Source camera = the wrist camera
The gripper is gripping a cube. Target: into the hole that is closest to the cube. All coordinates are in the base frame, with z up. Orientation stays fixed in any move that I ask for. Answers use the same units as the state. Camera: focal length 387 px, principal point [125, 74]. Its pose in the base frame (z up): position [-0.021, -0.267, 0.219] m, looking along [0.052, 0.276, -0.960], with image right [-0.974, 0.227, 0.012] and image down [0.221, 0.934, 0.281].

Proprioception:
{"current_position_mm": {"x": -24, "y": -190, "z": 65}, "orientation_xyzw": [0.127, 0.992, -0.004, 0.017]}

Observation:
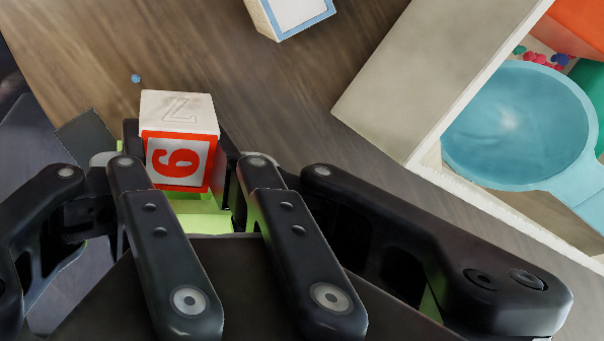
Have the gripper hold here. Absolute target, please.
{"x": -24, "y": -190, "z": 65}
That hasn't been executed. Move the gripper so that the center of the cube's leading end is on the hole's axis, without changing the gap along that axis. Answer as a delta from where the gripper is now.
{"x": 0, "y": 0, "z": 1}
